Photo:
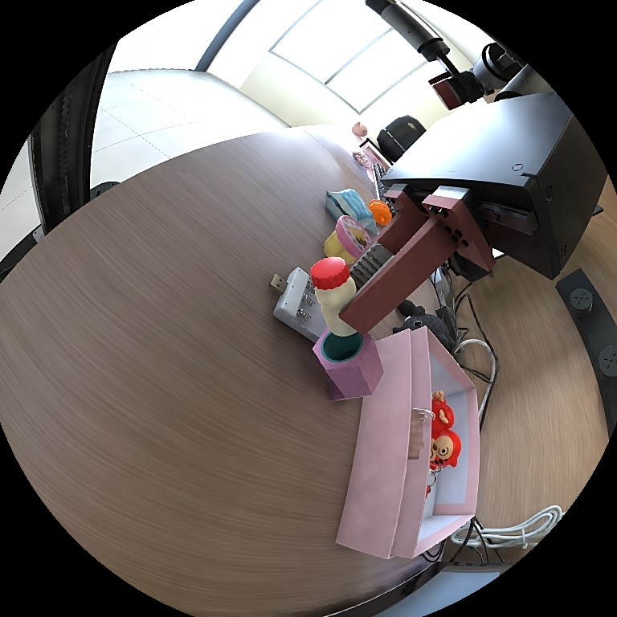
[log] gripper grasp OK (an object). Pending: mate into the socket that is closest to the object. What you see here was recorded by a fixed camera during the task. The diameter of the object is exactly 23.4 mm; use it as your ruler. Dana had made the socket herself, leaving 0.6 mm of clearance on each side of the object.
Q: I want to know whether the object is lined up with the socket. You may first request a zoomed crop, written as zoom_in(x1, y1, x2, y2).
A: zoom_in(300, 250, 430, 380)
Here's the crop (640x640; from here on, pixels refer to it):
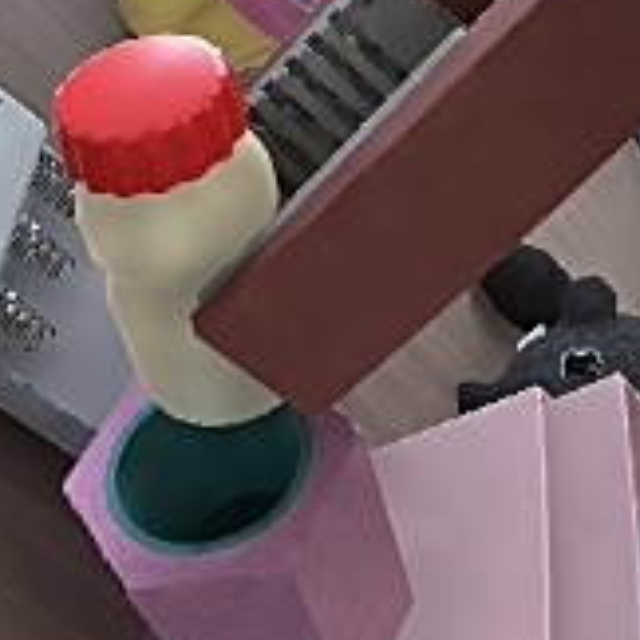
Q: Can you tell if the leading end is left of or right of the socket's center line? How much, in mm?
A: 8.2 mm right
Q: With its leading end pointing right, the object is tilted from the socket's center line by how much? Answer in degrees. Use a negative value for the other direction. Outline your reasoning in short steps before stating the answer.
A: Leading end at (228, 362)
30 mm back along its center line: (172, 187)
If it were straight, that would be at (152, 196)
The difference has a component of 21.7 px right
At about 8.94 px/mm, that's 21.7 / 8.94 = 2.4 mm
Its back end leans asin(2.4 / 30) = 5° that way, so its leading end points left
So: -5
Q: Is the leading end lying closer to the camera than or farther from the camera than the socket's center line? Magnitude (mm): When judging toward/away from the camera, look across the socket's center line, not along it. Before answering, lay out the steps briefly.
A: Leading end at (228, 362), socket at (206, 461)
Gap along the axis ≈ 3.9 mm
Pushed straight in, it lands at (237, 380)
Its miss has a component of 59.0 px farther from the camera
Scale that way ≈ 5.91 px/mm
Offset = 59.0 / 5.91 = 10.0 mm
So: 10.0 mm farther
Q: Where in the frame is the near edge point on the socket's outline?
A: (239, 534)
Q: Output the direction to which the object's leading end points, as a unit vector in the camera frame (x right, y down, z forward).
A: [0.32, 0.69, 0.65]
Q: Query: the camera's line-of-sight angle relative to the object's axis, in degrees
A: 43
